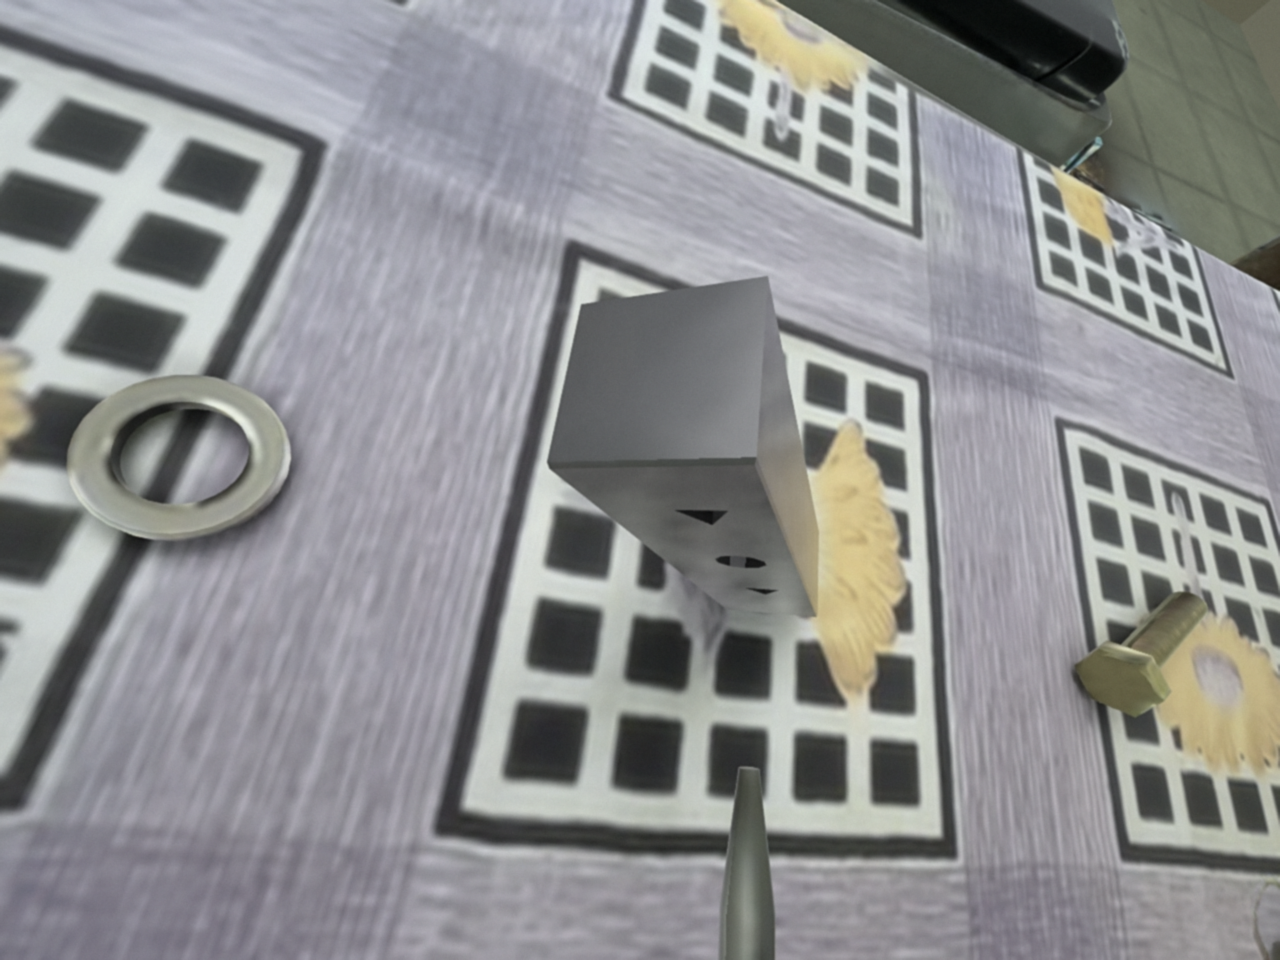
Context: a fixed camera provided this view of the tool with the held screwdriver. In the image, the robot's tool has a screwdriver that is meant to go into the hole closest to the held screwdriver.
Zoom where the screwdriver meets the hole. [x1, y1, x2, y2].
[580, 430, 1110, 960]
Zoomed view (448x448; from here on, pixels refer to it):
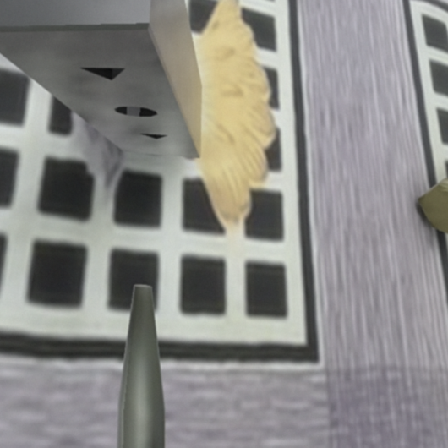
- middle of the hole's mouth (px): [135, 111]
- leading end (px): [143, 285]
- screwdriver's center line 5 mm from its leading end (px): [142, 324]
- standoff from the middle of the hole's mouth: 26.1 mm
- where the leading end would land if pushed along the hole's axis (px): [152, 111]

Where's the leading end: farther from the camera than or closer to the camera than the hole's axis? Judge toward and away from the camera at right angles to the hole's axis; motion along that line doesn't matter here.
closer

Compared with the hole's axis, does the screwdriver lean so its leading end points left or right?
left

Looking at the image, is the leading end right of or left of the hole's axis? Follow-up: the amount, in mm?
2.8 mm right

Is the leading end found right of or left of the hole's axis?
right
